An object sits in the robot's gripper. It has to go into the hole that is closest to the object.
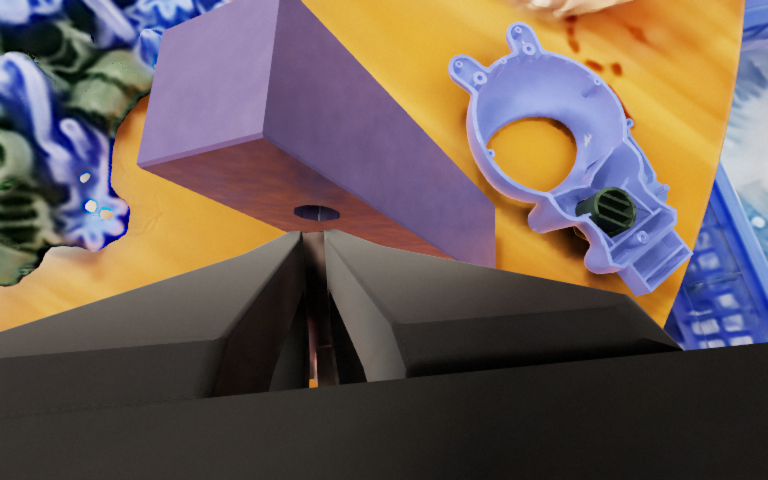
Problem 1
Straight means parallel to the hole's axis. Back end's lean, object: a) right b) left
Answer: a

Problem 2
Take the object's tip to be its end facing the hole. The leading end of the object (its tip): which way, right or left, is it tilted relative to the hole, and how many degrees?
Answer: Left, 9°

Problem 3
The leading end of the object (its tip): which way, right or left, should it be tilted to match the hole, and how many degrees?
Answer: Right, 9°

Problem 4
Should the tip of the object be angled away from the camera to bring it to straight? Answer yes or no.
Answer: yes

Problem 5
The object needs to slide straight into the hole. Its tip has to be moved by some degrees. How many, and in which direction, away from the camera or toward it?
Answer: 18 degrees, away from the camera.
